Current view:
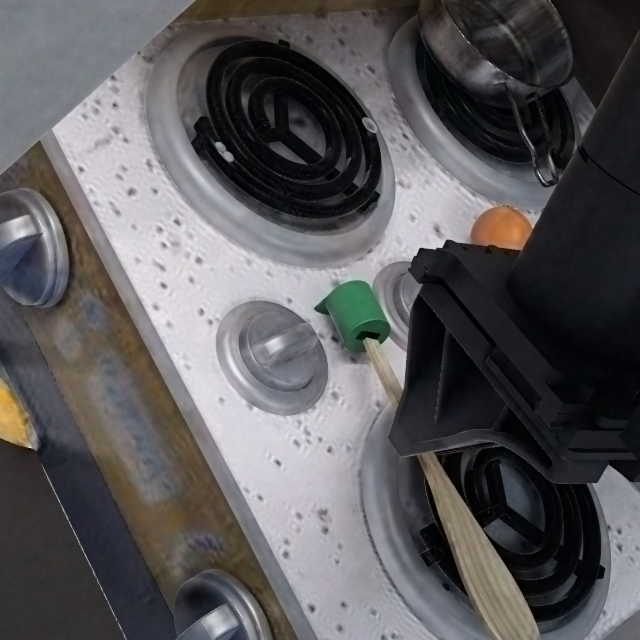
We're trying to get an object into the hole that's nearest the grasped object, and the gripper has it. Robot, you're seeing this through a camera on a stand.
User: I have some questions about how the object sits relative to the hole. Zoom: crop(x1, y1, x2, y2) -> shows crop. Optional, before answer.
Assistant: crop(310, 300, 410, 400)
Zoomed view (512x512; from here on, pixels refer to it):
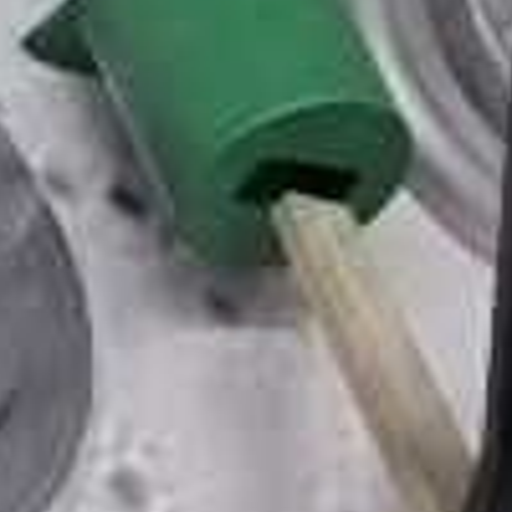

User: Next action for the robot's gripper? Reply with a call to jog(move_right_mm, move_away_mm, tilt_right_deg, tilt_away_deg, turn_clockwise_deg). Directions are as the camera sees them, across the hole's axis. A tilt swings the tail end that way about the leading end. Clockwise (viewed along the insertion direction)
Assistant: jog(-0.1, 0.2, 0, 0, -5)
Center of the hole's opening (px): (296, 186)
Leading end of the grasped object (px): (310, 209)
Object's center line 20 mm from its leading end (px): (396, 387)
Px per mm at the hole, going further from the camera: 6.7
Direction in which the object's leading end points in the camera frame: [-0.33, -0.73, 0.60]
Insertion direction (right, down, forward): [-0.34, -0.73, 0.60]
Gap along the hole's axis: 3 mm
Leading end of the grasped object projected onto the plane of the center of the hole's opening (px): (297, 184)
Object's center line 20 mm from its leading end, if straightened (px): (397, 386)
